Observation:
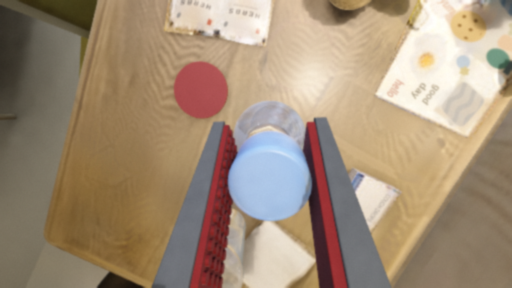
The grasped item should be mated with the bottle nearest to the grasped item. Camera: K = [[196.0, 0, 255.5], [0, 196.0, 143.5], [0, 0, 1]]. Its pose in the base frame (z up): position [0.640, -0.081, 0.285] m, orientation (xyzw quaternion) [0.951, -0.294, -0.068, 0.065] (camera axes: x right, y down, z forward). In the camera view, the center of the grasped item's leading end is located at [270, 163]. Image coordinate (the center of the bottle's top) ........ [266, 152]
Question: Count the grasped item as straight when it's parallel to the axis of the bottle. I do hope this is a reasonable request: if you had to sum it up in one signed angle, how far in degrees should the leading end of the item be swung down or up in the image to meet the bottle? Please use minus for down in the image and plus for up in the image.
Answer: -8°
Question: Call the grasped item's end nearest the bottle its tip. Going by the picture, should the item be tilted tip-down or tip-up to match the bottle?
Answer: tip-down
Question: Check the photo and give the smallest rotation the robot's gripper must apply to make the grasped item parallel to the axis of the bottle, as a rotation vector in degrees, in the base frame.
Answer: [-6, 5, 0]
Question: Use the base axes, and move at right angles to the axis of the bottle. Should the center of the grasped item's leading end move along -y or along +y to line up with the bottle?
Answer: +y
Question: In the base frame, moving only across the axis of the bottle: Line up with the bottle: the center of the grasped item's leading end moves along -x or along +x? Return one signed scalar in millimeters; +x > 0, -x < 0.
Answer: -0.8
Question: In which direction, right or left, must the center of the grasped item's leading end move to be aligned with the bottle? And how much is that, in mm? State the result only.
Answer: Left, 2.5 mm
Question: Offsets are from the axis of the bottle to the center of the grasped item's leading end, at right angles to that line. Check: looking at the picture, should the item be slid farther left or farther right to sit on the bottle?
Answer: Farther left
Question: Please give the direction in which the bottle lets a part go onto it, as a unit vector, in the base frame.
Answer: [0.00, 0.00, -1.00]
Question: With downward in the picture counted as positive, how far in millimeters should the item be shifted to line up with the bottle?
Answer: -2.1 mm
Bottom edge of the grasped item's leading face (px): [270, 193]
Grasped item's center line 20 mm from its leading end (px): [268, 184]
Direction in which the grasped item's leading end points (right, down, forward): [0.10, -0.29, 0.95]
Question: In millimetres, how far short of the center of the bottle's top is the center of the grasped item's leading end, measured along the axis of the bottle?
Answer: Unclear when looking along the axis: about 8 to 20 mm. A side view would help.
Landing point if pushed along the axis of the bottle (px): [270, 156]
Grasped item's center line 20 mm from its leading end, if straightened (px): [269, 177]
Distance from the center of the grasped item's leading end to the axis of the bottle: 3.3 mm
